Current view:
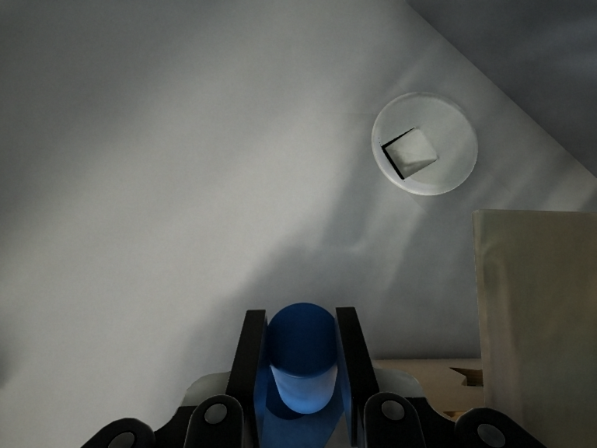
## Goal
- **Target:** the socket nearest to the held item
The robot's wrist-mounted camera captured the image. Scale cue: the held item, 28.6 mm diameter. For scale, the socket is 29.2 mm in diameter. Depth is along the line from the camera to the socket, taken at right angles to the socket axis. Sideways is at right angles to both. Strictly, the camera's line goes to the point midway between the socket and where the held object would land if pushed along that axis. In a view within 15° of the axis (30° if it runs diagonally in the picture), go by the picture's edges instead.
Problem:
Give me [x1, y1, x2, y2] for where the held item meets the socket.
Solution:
[240, 298, 390, 448]
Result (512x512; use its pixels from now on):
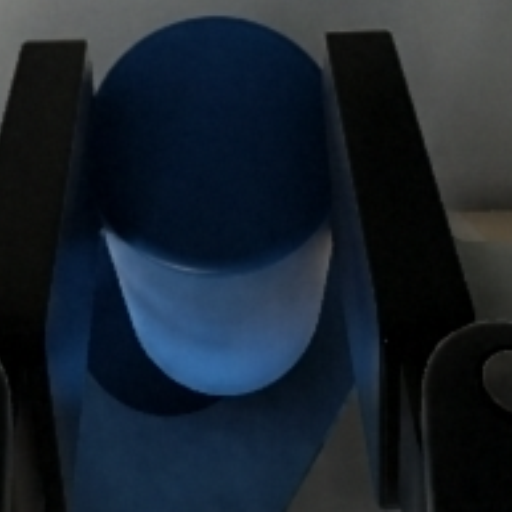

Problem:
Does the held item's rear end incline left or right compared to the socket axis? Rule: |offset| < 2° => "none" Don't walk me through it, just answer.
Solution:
left

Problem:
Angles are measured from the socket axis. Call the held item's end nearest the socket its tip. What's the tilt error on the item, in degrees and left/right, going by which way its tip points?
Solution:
7° right

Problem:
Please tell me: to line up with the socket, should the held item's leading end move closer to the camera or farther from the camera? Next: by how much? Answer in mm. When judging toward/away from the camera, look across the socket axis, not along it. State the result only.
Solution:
4.1 mm closer

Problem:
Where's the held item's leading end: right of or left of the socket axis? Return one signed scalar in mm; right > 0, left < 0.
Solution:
6.9

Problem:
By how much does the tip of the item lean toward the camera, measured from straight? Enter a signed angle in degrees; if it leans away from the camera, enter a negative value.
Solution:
-4°

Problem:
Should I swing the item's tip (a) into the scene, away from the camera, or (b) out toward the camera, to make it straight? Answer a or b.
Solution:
b

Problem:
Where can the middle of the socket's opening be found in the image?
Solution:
x=168, y=302

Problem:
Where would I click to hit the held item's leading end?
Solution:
x=224, y=286

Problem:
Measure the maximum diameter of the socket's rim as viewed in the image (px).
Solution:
214

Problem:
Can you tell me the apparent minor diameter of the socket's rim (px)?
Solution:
194

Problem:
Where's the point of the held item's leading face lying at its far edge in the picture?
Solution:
x=255, y=193

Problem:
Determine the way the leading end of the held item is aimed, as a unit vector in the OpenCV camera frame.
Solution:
[0.04, 0.67, 0.74]

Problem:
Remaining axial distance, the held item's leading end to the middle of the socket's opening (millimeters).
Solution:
4.2 mm

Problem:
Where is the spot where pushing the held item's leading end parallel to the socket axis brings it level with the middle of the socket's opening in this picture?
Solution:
x=221, y=294

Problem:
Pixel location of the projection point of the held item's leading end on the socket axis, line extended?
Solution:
x=171, y=294
